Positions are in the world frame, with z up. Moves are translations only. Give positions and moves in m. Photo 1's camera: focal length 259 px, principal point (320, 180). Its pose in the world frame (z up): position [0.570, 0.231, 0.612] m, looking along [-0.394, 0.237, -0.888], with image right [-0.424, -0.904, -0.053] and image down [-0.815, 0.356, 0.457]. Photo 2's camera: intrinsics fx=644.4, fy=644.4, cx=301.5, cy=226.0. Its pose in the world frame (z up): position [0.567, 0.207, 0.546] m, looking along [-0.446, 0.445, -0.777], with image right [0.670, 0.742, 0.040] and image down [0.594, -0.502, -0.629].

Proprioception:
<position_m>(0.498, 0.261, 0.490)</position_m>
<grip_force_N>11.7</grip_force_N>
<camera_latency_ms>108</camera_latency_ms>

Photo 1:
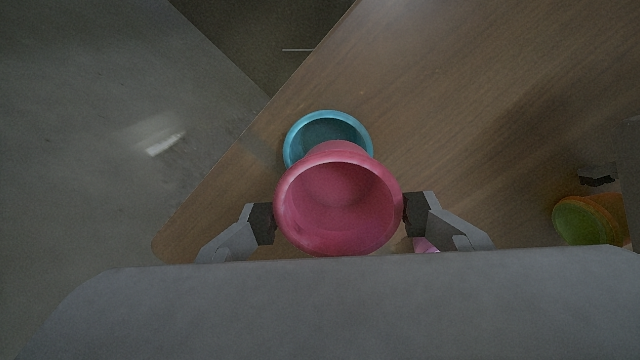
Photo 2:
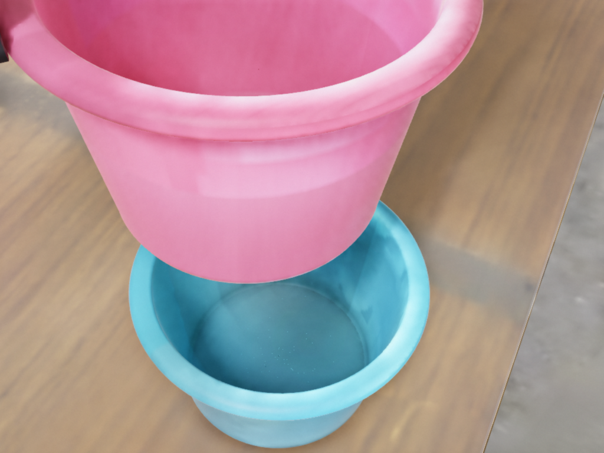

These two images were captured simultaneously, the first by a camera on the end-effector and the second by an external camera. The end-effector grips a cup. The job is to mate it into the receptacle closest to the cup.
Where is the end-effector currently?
(0.498, 0.261, 0.490)

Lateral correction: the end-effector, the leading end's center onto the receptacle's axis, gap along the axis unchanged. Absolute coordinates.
(0.500, 0.268, 0.490)

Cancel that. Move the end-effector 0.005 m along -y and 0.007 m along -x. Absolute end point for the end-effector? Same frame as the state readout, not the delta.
(0.491, 0.256, 0.490)
